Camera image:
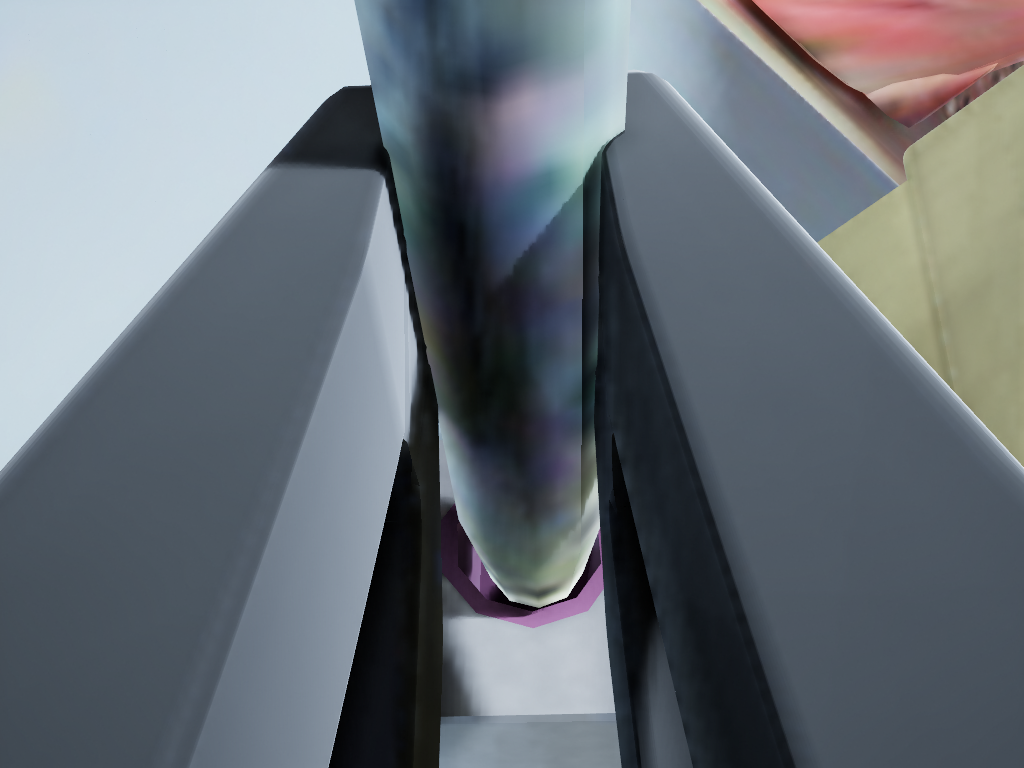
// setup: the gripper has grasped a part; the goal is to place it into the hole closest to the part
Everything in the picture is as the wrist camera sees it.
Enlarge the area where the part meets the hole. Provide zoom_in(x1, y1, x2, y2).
zoom_in(280, 170, 870, 760)
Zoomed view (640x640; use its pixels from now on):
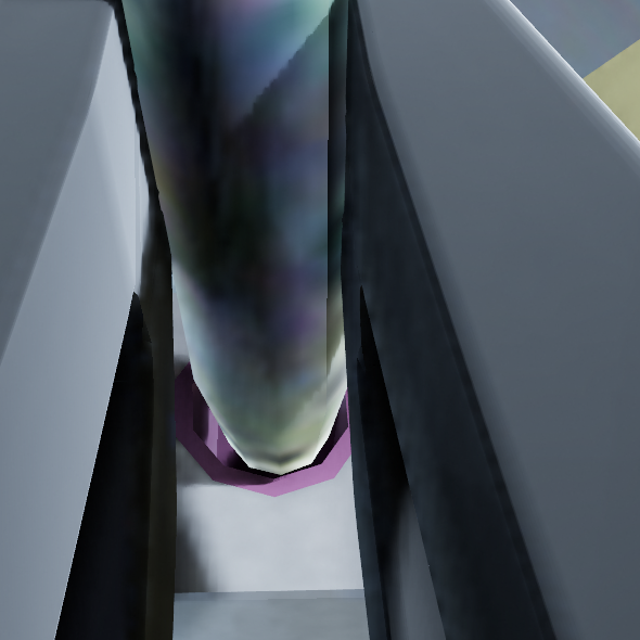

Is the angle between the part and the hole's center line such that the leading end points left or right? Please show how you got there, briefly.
Leading end at [277, 423]
30 mm back along its center line: [257, 157]
If it were straight, that would be at [313, 83]
The difference has a component of 47.1 px left
At about 22.9 px/mm, that's 47.1 / 22.9 = 2.1 mm
Its back end leans asin(2.1 / 30) = 4° that way, so its leading end points right
Answer: right

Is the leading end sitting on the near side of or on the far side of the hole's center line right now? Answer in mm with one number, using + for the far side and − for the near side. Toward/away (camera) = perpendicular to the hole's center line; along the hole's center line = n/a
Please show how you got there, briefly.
Leading end at [277, 423], hole at [269, 404]
Gap along the axis ≈ 2.6 mm
Pushed straight in, it lands at [275, 444]
Its miss has a component of 39.2 px to the near side
Scale that way ≈ 13.58 px/mm
Offset = 39.2 / 13.58 = 2.9 mm
Answer: -2.9

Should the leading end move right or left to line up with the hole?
left

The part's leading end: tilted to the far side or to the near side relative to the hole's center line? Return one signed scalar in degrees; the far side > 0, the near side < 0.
+8

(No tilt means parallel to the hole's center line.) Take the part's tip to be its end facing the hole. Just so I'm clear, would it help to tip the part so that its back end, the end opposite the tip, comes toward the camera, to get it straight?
No

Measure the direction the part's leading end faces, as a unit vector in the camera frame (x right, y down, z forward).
[0.05, 0.50, 0.86]
